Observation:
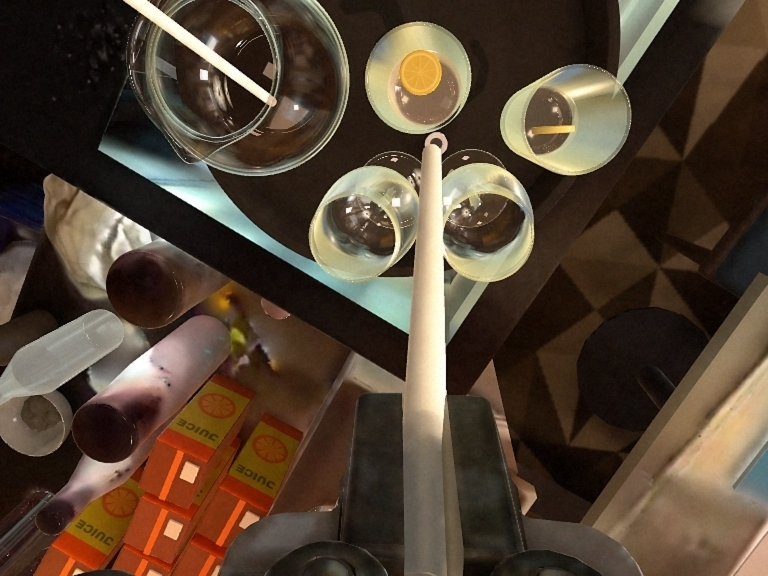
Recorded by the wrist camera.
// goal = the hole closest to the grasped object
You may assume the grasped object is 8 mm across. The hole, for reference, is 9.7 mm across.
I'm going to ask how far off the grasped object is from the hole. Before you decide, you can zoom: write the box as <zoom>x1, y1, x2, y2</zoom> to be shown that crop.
<zoom>390, 100, 490, 200</zoom>
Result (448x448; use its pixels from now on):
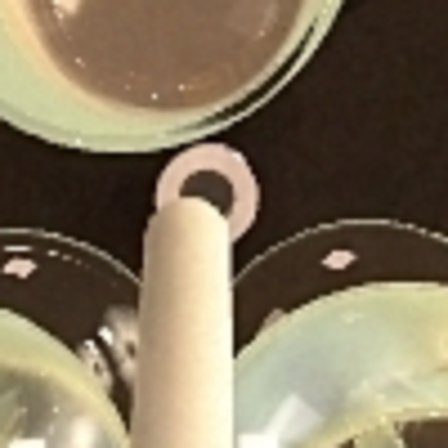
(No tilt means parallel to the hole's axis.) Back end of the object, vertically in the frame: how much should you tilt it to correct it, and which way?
14.0°, up
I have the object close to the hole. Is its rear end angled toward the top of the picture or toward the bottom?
Bottom
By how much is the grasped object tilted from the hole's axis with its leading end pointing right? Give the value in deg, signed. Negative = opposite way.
-0.6
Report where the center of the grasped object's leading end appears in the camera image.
[187, 238]
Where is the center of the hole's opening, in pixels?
[206, 198]
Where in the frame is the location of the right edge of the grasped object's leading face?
[229, 239]
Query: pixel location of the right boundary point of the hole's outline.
[235, 198]
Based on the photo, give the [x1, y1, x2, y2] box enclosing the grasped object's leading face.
[145, 198, 228, 279]
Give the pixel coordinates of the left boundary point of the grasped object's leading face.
[145, 238]
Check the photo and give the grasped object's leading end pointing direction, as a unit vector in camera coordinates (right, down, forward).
[0.08, -0.49, 0.87]
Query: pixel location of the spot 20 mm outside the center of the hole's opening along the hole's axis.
[205, 201]
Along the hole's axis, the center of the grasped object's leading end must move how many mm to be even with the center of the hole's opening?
Hard to tell when looking along the axis: about 168 to 216 mm. A side view would settle it.
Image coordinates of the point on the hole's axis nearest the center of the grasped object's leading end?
[192, 255]
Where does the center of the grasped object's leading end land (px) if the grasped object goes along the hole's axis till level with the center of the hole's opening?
[203, 188]
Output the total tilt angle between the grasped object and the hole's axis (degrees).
14.0
